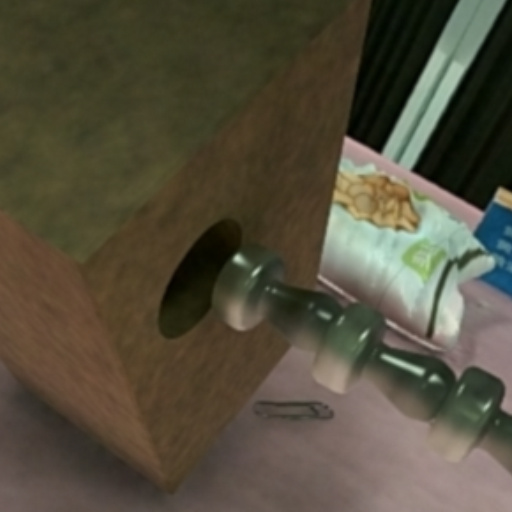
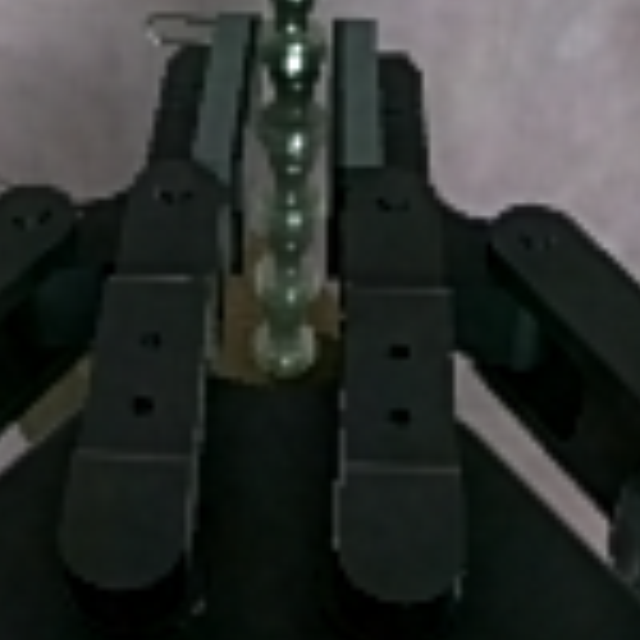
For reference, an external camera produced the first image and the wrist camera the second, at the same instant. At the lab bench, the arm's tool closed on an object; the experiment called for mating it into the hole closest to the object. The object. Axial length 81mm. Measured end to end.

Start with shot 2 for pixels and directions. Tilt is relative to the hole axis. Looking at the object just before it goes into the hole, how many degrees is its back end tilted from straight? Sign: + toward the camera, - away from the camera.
+4°
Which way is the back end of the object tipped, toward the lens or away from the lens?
Toward the lens
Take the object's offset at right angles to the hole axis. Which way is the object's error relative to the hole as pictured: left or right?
Left
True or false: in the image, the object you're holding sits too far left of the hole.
True
